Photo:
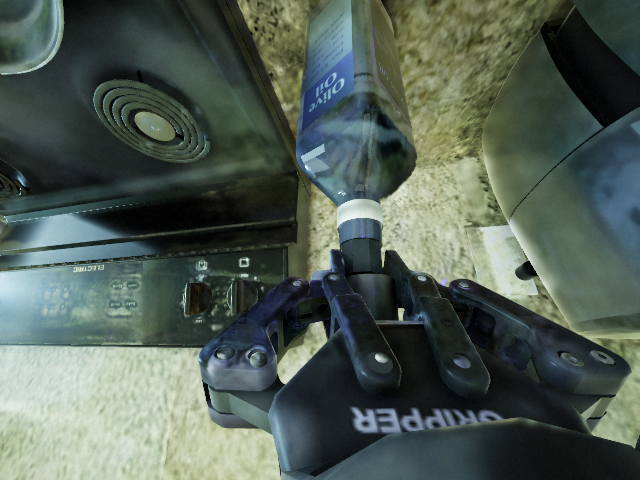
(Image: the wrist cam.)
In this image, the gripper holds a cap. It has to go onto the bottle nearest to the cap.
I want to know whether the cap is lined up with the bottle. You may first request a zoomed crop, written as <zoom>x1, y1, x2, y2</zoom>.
<zoom>310, 240, 420, 350</zoom>
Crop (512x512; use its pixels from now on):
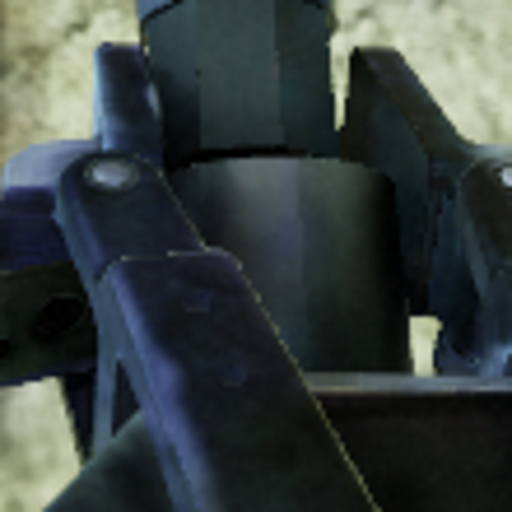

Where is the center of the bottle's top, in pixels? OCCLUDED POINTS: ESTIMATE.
(244, 174)

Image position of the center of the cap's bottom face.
(268, 191)

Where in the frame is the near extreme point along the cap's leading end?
(268, 155)

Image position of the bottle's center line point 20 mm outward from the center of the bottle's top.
(252, 324)

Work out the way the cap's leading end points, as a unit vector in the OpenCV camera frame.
[0.02, -0.91, 0.42]

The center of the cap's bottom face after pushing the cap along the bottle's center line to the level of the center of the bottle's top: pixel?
(267, 165)

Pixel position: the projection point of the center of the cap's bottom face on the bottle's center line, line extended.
(245, 199)
